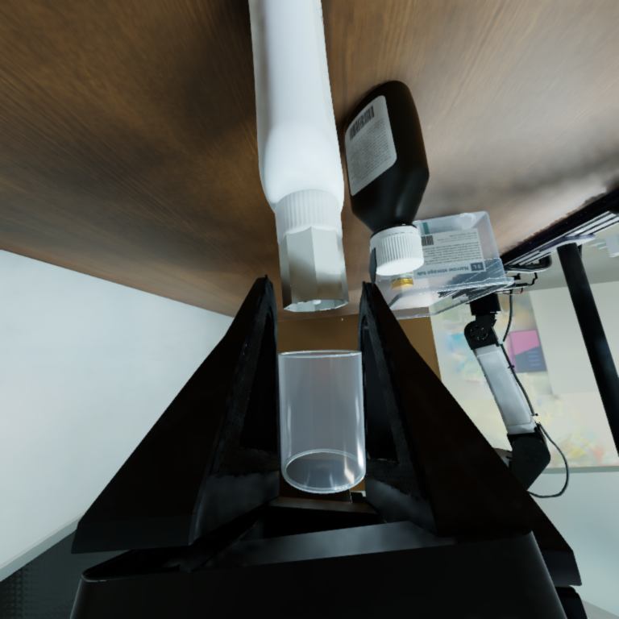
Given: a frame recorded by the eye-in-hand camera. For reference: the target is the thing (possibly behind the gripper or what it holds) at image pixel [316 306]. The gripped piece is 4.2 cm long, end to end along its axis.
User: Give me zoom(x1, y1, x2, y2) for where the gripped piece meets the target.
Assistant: zoom(200, 230, 460, 490)
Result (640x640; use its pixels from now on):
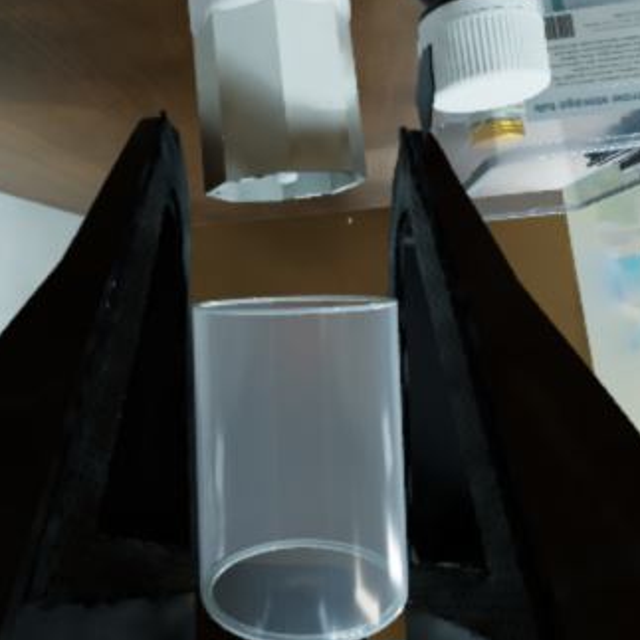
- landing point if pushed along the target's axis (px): [283, 187]
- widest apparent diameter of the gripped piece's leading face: 204 px
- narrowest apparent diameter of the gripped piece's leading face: 12 px
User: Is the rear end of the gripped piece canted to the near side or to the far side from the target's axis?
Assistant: far side
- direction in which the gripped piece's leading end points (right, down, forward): [-0.03, -0.99, 0.11]
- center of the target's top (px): [286, 187]
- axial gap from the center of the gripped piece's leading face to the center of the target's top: 17.7 mm
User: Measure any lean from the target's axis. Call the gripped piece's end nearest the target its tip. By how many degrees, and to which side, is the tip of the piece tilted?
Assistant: 4° to the right
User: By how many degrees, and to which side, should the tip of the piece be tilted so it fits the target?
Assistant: 4° to the left
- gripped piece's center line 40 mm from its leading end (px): [303, 577]
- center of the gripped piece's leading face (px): [294, 301]
